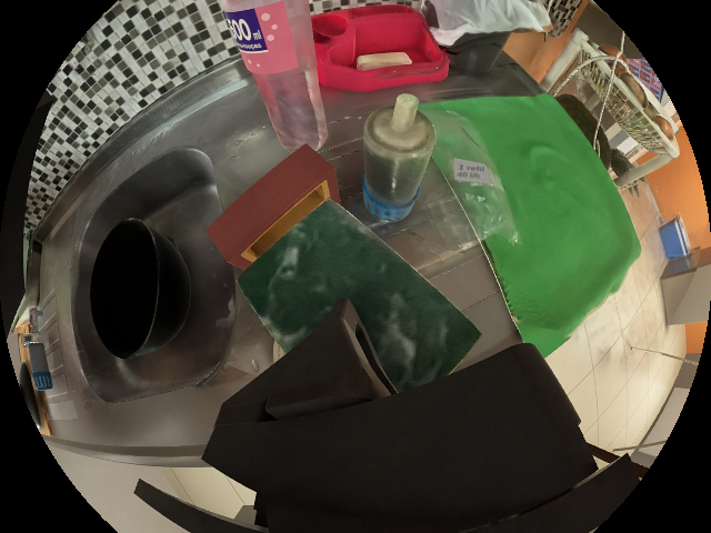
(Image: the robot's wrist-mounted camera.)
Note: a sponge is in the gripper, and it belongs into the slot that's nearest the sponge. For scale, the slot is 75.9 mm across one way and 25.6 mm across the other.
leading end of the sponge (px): [288, 245]
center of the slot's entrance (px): [287, 222]
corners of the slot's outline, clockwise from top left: [245, 251], [321, 184], [325, 199], [258, 259]
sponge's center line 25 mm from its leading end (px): [312, 272]
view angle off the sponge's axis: 54 degrees
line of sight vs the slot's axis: 63 degrees
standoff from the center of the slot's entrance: 0.0291 m
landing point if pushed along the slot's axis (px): [262, 215]

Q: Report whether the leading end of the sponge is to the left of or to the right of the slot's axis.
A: left

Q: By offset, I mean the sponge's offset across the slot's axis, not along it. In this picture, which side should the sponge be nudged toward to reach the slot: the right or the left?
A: It should be nudged toward the right.

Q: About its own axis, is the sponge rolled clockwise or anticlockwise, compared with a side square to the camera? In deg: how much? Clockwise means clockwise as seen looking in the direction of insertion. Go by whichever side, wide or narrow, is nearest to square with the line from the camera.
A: 1 degree clockwise

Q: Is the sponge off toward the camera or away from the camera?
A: toward the camera

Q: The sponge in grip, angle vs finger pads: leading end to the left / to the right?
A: left

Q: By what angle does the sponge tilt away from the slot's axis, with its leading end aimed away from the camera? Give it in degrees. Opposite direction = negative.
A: 13

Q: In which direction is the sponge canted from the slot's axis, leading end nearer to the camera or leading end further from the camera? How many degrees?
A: 13 degrees further
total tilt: 13 degrees
